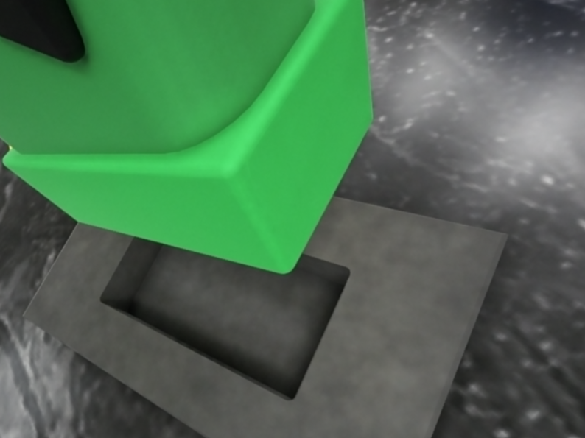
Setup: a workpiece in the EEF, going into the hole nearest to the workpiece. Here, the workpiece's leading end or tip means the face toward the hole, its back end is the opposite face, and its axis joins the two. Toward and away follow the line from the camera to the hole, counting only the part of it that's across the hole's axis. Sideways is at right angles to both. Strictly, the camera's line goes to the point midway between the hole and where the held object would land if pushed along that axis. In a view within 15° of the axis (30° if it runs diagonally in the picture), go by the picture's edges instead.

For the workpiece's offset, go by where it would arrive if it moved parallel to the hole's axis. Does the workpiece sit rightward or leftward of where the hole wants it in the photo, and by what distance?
Rightward, 14.1 mm

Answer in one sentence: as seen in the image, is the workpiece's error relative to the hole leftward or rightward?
Its error is rightward.

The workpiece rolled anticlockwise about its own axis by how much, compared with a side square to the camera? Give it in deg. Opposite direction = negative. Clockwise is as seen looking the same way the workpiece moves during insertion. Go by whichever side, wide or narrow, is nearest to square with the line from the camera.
31.5

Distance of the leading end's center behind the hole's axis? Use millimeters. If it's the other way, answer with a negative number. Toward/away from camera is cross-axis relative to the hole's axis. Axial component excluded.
6.2

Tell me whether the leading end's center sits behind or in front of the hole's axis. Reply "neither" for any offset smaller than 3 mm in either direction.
Behind

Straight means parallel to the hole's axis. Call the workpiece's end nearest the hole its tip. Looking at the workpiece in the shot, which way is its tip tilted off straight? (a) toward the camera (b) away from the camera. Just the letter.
a
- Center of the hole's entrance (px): [208, 287]
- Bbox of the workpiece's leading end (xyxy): [75, 115, 376, 277]
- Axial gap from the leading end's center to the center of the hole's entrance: 23.9 mm
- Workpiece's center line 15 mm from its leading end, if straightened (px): [148, 119]
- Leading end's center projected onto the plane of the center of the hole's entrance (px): [233, 237]
